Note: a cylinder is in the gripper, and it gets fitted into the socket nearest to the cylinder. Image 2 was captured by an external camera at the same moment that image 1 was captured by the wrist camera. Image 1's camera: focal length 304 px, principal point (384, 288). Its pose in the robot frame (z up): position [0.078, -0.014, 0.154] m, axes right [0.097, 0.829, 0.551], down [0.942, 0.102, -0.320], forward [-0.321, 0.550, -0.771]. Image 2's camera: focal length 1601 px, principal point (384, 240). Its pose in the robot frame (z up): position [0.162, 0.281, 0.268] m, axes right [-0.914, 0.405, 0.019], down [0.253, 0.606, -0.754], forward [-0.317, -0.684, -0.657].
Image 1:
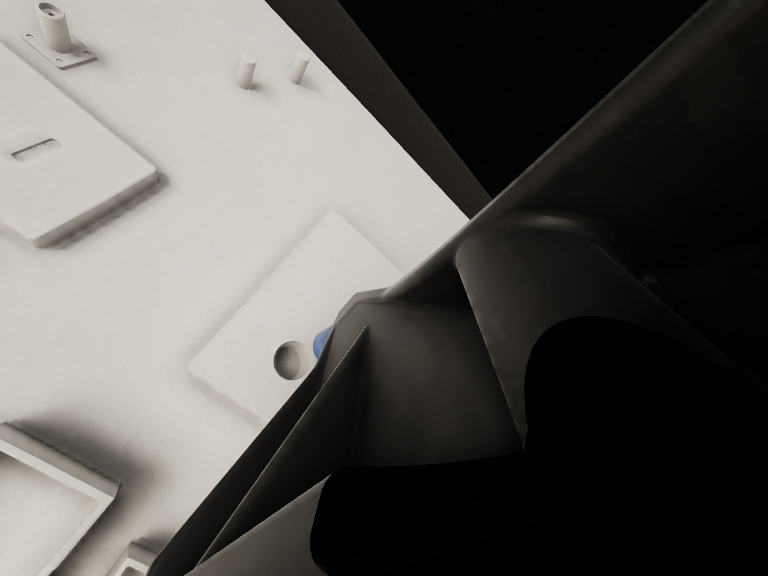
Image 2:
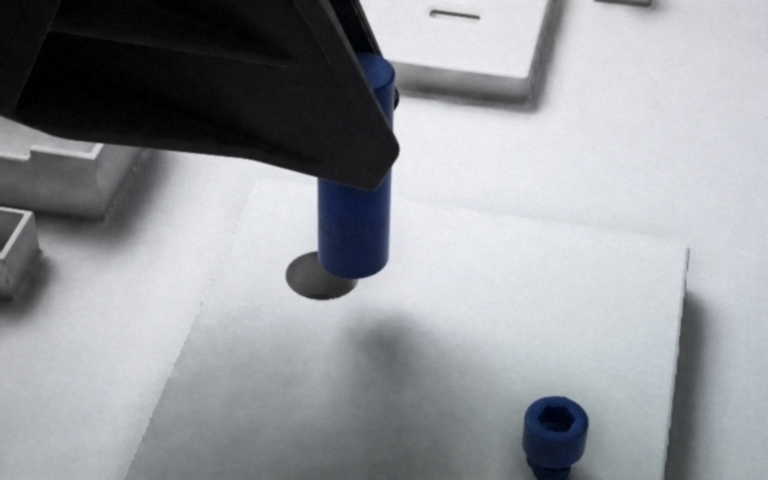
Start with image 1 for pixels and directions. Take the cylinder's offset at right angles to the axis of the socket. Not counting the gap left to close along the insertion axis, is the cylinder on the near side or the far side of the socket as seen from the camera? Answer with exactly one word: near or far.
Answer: far

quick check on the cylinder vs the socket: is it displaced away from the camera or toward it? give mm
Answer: away from the camera, 11.4 mm

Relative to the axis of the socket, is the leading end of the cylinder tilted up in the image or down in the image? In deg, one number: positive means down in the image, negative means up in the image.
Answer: 0.9

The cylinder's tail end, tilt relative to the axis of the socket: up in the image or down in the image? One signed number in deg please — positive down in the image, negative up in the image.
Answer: -0.9
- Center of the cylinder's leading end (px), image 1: (329, 348)
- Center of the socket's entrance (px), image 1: (293, 360)
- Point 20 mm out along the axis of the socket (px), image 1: (310, 352)
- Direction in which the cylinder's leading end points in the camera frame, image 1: [-0.54, 0.33, 0.77]
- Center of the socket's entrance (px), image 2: (322, 274)
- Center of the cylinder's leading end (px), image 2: (353, 257)
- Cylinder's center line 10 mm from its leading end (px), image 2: (354, 221)
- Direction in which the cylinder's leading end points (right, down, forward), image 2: [-0.02, 0.77, 0.64]
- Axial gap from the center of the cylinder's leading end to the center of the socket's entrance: 13.6 mm
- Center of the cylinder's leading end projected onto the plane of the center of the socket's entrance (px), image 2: (353, 302)
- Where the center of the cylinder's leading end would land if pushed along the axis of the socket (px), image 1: (317, 353)
